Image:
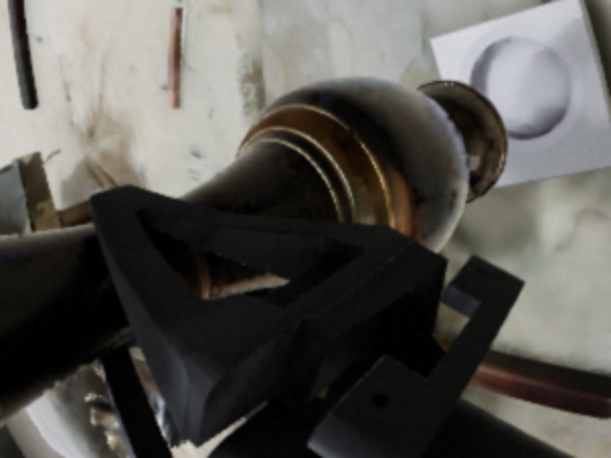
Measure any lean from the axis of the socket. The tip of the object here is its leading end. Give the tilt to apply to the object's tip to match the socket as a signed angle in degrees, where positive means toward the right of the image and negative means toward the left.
-4°
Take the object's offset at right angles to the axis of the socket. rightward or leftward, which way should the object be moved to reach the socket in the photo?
rightward
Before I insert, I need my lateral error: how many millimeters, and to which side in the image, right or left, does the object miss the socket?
23.1 mm, left
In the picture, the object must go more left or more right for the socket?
More right
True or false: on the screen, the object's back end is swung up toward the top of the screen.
True
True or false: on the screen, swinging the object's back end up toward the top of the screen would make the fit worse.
True
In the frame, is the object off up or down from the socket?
down
